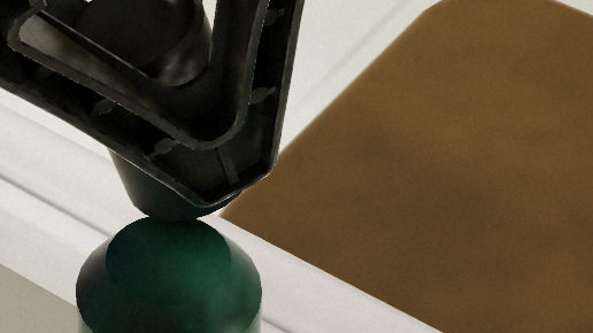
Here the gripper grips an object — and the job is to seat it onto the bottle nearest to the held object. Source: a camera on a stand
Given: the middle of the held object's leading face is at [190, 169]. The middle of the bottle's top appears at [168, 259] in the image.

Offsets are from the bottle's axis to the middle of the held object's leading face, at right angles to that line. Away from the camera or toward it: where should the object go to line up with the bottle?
Toward it
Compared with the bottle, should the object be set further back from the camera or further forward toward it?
Further forward
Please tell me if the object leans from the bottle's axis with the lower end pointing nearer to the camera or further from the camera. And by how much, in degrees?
Further, 2 degrees
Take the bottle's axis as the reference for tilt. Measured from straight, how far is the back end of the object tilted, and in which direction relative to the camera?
2°, toward the camera
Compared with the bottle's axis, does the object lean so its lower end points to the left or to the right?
Right
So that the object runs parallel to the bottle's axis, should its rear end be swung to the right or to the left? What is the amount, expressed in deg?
Right, 16 degrees
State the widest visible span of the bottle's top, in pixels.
134 px
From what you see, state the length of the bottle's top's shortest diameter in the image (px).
98 px
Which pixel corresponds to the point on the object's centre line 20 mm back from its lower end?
[154, 79]
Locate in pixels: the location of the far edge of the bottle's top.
[168, 210]
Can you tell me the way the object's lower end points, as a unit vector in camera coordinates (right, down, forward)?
[0.29, 0.66, 0.69]
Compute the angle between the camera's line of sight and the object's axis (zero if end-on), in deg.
46 degrees
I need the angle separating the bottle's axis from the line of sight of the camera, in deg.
43 degrees
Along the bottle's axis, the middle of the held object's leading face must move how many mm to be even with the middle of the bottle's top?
3.7 mm
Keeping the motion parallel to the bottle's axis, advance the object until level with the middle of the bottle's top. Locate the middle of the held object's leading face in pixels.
[190, 186]
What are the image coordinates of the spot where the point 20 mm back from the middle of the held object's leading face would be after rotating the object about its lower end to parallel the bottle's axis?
[190, 72]
